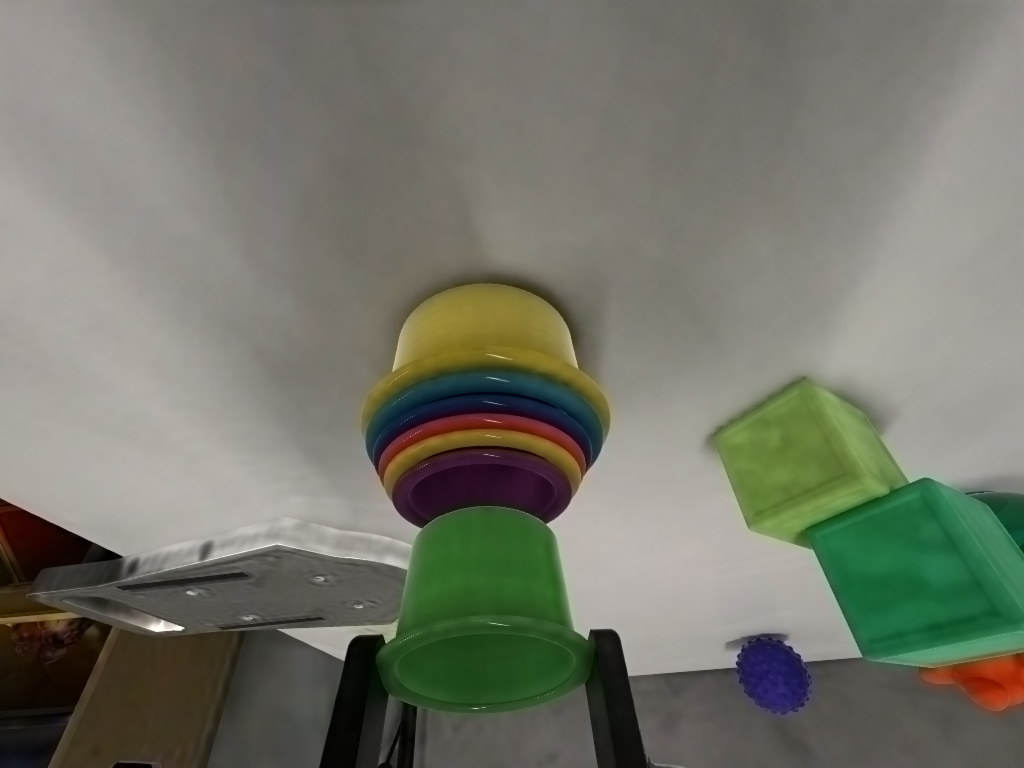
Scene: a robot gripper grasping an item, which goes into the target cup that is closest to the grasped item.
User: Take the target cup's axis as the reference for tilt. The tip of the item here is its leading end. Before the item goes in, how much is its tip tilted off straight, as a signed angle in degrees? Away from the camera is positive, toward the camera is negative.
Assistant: +11°
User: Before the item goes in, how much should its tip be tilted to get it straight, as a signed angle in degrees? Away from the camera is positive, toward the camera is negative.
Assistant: -11°
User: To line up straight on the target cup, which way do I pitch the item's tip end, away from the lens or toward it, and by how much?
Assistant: Toward the lens, 11°
